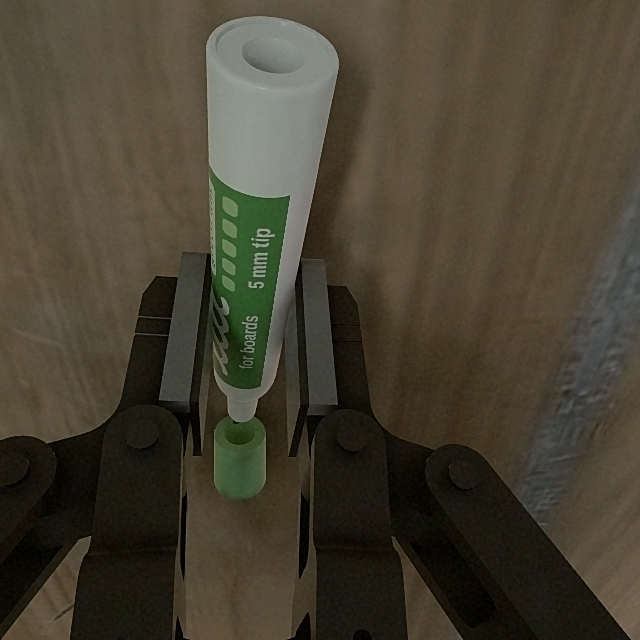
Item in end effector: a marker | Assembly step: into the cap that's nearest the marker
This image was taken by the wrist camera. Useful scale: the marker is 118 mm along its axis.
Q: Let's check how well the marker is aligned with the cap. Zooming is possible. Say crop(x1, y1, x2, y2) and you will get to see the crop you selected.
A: crop(170, 320, 320, 470)
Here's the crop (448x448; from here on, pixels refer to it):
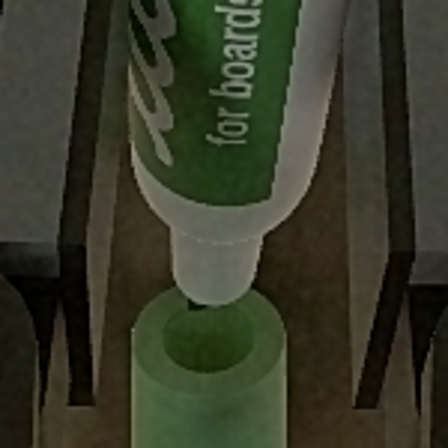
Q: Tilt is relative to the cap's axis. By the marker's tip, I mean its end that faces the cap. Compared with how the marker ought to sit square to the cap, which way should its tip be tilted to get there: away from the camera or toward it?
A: Toward it
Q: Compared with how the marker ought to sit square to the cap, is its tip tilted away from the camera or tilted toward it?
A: Away from the camera
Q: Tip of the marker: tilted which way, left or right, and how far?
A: 2° to the left
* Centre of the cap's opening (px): (208, 335)
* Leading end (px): (203, 303)
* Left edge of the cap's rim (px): (160, 337)
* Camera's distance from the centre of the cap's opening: 18.1 cm
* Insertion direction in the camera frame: [-0.08, 0.78, 0.62]
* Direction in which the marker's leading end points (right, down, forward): [-0.15, 0.57, 0.81]
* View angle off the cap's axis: 40 degrees
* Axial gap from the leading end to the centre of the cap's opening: 4.7 mm
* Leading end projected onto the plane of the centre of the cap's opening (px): (203, 334)
